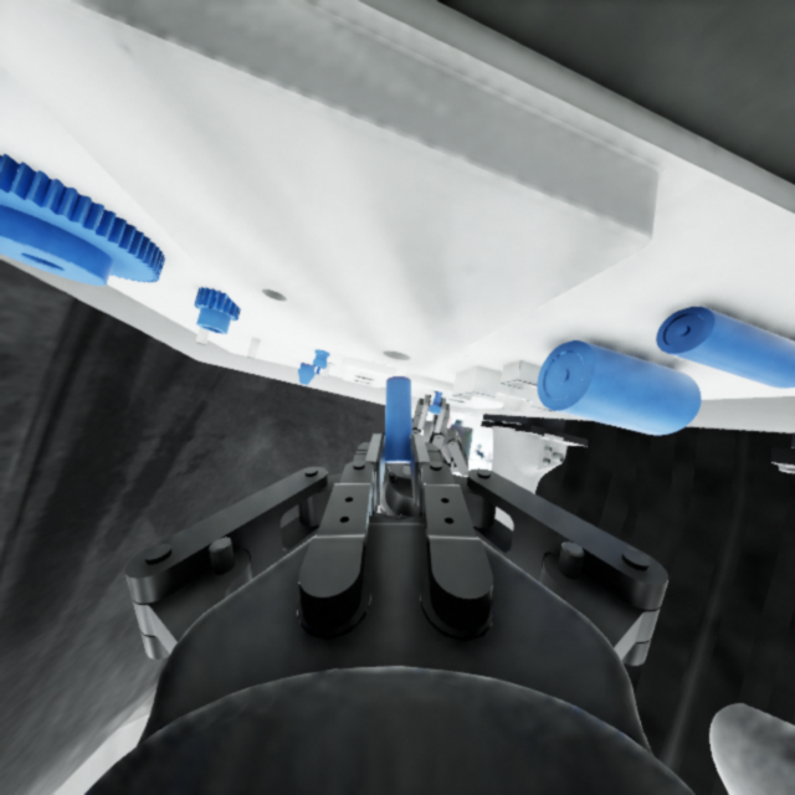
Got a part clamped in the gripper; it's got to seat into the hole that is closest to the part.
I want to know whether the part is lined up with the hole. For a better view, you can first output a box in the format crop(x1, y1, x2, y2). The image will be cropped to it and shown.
crop(320, 310, 500, 490)
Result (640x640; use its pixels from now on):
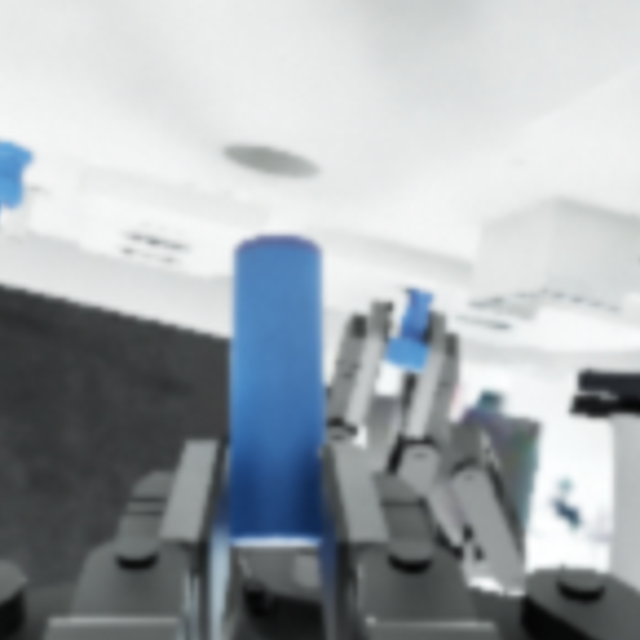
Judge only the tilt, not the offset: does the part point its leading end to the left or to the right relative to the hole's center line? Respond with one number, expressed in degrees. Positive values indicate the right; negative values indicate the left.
-11
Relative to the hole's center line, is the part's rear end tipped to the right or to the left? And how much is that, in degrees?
right, 11°
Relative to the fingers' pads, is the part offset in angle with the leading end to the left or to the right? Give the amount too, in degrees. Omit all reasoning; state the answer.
0°
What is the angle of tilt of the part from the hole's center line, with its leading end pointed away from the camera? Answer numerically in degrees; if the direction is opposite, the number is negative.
+12
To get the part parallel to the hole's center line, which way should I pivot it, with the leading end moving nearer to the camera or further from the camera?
nearer
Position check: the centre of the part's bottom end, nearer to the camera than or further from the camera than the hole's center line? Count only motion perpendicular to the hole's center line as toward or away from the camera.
further
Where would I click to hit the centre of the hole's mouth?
(271, 162)
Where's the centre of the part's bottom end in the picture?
(277, 249)
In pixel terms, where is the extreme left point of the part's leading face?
(232, 248)
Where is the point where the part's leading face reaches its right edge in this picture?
(322, 251)
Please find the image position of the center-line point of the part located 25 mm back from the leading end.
(277, 389)
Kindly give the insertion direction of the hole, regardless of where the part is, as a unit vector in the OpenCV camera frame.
[0.20, -0.97, 0.10]
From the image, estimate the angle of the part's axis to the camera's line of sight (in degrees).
69°
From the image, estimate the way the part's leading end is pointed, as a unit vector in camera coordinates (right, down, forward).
[0.00, -0.95, 0.30]
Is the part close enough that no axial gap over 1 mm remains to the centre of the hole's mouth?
no
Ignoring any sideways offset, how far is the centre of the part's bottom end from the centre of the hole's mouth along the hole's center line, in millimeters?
12.1 mm
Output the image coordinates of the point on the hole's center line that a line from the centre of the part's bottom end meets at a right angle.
(257, 233)
